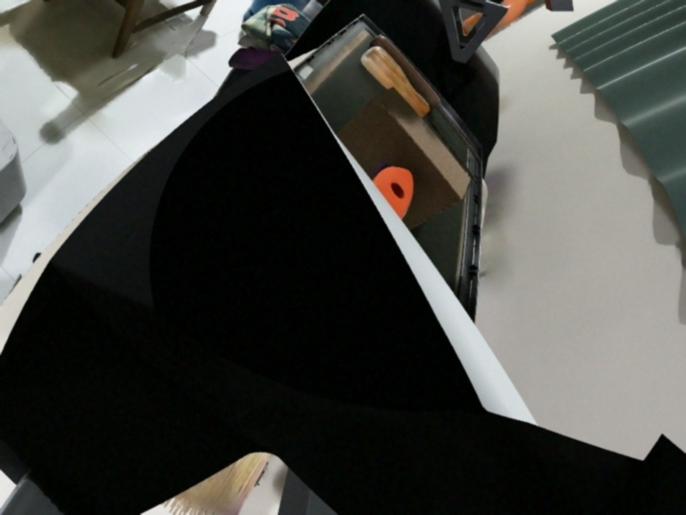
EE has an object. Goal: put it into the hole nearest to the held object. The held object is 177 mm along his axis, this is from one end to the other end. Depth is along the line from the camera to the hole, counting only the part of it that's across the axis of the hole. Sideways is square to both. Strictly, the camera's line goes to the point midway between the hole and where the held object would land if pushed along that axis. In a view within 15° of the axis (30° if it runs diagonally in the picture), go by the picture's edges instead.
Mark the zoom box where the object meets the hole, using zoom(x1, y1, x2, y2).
zoom(360, 110, 500, 250)
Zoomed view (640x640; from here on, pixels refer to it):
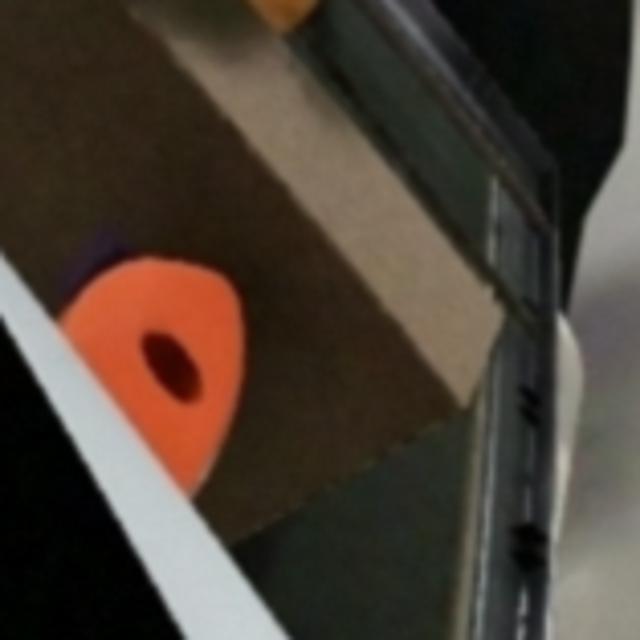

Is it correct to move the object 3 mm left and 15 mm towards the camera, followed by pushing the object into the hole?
Not yet. That move goes the wrong way. Move the object 3 mm left and 15 mm away from the camera. Then slide it straight in.

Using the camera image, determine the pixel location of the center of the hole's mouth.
(147, 338)

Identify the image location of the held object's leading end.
(212, 300)

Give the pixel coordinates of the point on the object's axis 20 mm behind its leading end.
(147, 374)

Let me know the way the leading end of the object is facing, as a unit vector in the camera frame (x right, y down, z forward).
[0.49, -0.58, 0.65]

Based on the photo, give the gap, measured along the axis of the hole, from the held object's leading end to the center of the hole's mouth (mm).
8 mm

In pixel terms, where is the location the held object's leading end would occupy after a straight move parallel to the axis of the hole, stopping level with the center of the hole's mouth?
(232, 275)
